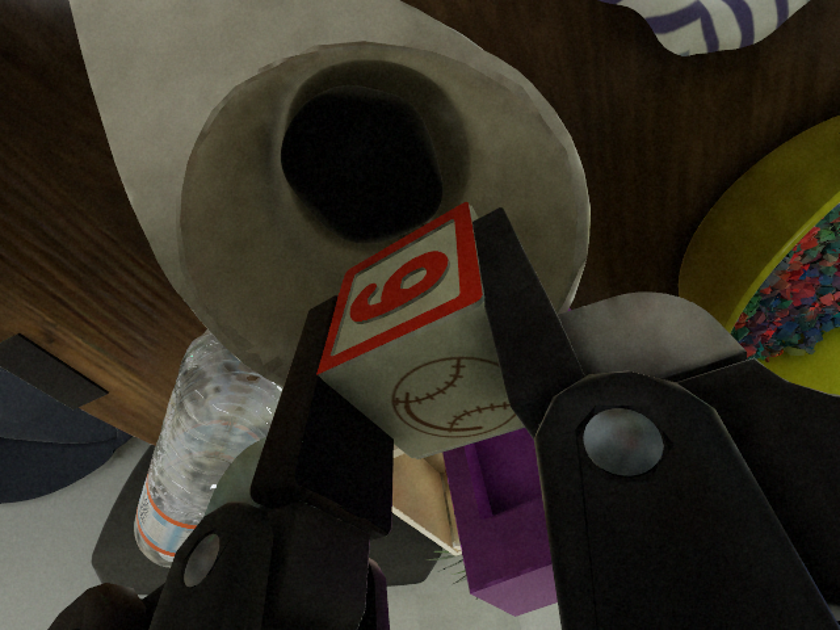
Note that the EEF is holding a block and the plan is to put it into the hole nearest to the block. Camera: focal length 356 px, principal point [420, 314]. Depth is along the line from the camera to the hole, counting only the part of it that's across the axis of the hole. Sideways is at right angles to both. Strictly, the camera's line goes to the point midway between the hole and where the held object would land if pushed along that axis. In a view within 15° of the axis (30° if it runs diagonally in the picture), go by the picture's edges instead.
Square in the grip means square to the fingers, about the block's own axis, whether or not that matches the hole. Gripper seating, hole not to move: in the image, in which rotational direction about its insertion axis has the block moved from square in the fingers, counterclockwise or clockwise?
Clockwise
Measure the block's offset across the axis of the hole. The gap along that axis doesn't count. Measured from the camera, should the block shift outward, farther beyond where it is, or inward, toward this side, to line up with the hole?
Outward
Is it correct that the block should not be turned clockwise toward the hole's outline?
Yes
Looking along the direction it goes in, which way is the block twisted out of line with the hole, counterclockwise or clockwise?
It's twisted 9.5° clockwise out of line.
